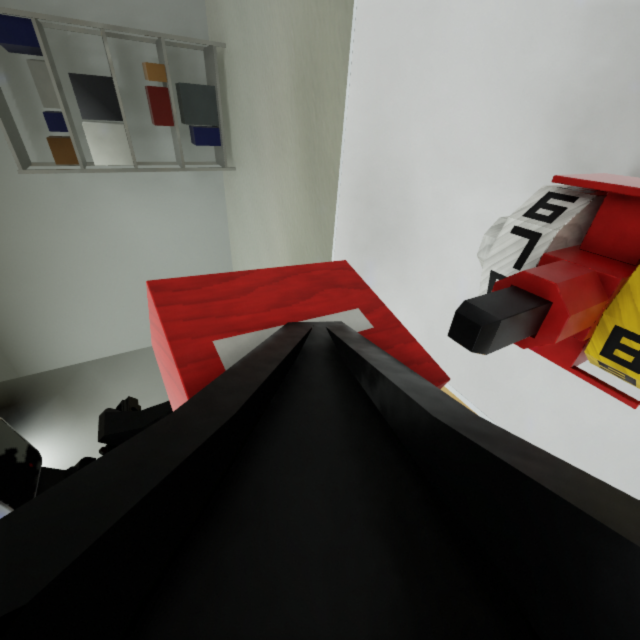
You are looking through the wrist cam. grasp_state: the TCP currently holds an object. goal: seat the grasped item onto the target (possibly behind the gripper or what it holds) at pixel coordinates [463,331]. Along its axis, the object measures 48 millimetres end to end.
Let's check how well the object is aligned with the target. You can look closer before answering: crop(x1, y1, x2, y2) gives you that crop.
crop(320, 230, 590, 500)
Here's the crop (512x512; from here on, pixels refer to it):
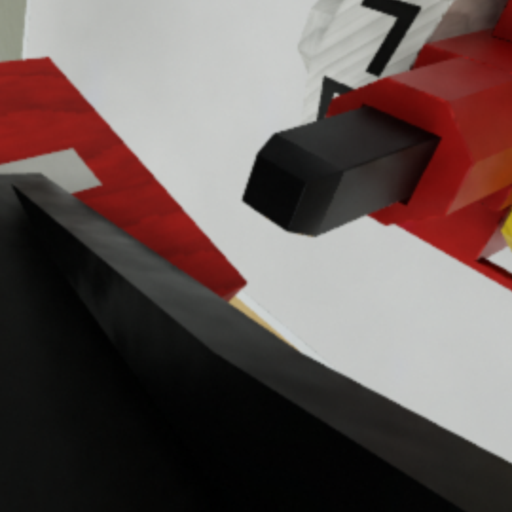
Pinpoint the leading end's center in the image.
[104, 202]
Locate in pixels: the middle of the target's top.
[271, 191]
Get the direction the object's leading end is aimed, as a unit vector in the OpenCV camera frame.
[0.81, -0.19, 0.56]
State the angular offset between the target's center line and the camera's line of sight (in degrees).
41
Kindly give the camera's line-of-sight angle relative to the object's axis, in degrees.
47
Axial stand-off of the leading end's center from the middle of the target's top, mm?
25.7 mm
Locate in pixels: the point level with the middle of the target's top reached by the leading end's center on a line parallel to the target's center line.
[235, 161]
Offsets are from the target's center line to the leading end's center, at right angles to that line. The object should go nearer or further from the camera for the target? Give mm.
Nearer, 4.1 mm.
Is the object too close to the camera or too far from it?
Too far
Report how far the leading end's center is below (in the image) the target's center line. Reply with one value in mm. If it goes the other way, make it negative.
-6.0
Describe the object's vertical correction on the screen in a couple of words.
Move it down
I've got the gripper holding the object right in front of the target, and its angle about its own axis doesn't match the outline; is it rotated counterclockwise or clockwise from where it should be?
It's rotated 13° clockwise from where it should be.
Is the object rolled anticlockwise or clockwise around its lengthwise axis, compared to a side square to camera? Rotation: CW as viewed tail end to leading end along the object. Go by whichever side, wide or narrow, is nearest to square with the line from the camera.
anticlockwise
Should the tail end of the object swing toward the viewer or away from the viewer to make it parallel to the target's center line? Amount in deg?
8° away
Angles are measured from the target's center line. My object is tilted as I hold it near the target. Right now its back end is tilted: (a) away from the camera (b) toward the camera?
b
